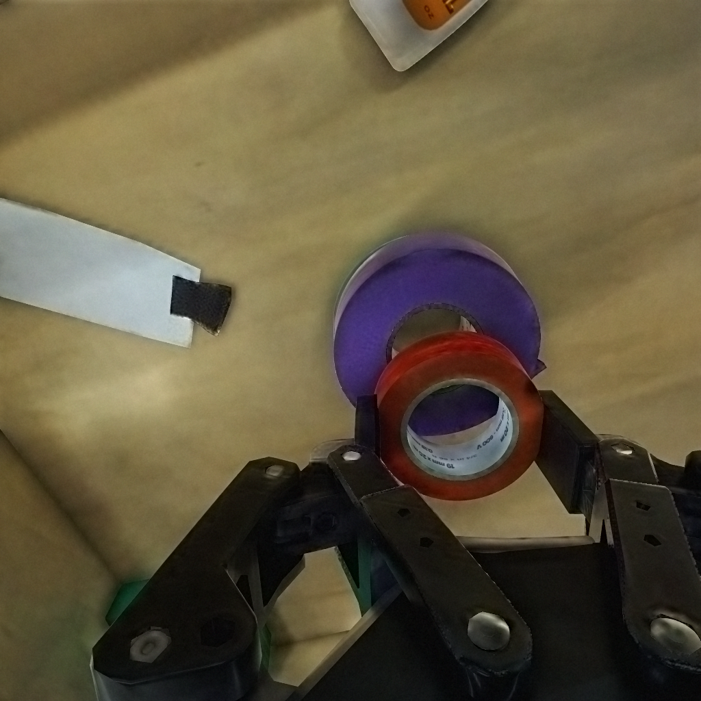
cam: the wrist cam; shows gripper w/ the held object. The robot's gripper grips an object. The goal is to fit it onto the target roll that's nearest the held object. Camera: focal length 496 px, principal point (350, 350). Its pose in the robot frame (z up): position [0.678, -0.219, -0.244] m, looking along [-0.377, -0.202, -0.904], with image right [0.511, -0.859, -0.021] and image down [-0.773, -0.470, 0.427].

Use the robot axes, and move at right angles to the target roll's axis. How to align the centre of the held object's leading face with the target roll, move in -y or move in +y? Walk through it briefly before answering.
Move right ≈ 0.3 mm, along [0.77, -0.64, 0.00]
Move away from the camera ≈ -15.9 mm, along [-0.64, -0.77, 0.00]
y: 0.3 × -0.64 + -15.9 × -0.77 = 12.1 mm
Answer: +y

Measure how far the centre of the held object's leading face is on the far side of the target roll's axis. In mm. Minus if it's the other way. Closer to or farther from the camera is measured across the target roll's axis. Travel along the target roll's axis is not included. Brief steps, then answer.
Leading end at (450, 403), target roll at (435, 352)
Gap along the axis ≈ 9.0 mm
Pushed straight on, it lands at (446, 390)
Its miss has a component of 39.7 px away from the camera
Scale that way ≈ 2.49 px/mm
Offset = 39.7 / 2.49 = 15.9 mm
Answer: 15.9

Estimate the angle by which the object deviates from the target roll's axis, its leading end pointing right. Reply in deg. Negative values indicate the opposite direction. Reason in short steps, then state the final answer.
Leading end at (450, 403)
10 mm back along its center line: (455, 416)
If it were straight, that would be at (455, 419)
The difference has a component of 1.0 px right
At about 3.13 px/mm, that's 1.0 / 3.13 = 0.3 mm
Its back end leans asin(0.3 / 10) = 2° that way, so its leading end points left
Answer: -2

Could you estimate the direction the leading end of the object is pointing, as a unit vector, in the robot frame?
[-0.09, -0.06, -0.99]

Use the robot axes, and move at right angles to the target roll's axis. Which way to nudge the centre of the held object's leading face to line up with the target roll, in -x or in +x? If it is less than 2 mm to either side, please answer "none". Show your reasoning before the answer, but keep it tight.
Move right ≈ 0.3 mm, along [0.77, -0.64, 0.00]
Move away from the camera ≈ -15.9 mm, along [-0.64, -0.77, 0.00]
x: 0.3 × 0.77 + -15.9 × -0.64 = 10.4 mm
Answer: +x

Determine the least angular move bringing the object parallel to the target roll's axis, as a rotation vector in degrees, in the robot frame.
[3, -5, 0]

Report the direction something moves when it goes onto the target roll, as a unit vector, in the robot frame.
[0.00, 0.00, -1.00]

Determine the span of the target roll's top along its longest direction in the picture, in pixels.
210

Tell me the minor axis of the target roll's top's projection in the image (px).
185

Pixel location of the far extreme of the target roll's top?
(460, 434)

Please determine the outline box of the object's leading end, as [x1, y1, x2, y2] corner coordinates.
[372, 329, 528, 469]

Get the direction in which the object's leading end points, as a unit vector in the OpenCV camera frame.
[0.03, -0.33, 0.94]

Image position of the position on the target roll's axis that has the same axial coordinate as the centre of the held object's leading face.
(438, 363)

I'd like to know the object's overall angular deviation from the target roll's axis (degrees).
6
